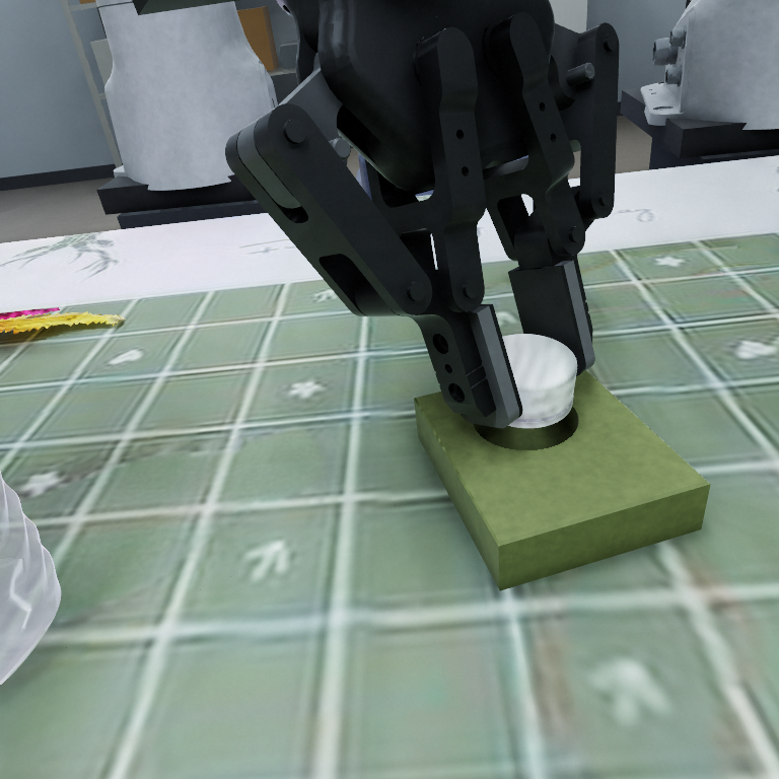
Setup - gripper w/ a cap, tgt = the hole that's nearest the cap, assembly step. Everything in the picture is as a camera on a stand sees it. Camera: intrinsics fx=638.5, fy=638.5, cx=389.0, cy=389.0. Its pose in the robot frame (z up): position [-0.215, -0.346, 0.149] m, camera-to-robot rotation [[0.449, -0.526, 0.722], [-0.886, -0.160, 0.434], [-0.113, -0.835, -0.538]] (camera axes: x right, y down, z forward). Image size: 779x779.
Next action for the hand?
Tilt the cap's top 3.5° left and 3.6° away from the camera, pivoting on its leading end. Then push it straight in.
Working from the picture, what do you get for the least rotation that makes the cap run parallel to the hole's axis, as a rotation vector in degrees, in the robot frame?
[-4, 2, 0]
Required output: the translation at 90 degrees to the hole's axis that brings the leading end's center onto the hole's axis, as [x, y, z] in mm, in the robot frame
[0.1, -0.2, 0.0]
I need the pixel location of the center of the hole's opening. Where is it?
(524, 417)
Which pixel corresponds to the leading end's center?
(523, 398)
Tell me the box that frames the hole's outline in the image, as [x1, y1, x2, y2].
[472, 389, 578, 450]
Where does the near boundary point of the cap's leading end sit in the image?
(523, 428)
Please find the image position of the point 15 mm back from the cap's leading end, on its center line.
(526, 360)
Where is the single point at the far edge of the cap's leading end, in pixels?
(524, 370)
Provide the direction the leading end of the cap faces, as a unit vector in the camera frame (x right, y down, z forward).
[0.06, 0.80, 0.60]
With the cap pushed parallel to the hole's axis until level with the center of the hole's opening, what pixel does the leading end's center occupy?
(523, 417)
